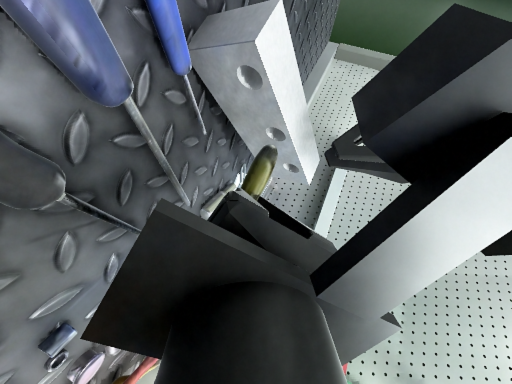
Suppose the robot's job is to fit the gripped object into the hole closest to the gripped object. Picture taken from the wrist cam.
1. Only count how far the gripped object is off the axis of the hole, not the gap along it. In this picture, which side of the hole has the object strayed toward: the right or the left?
It has strayed toward the right.
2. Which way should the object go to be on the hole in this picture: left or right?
left
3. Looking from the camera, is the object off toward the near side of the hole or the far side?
Near side
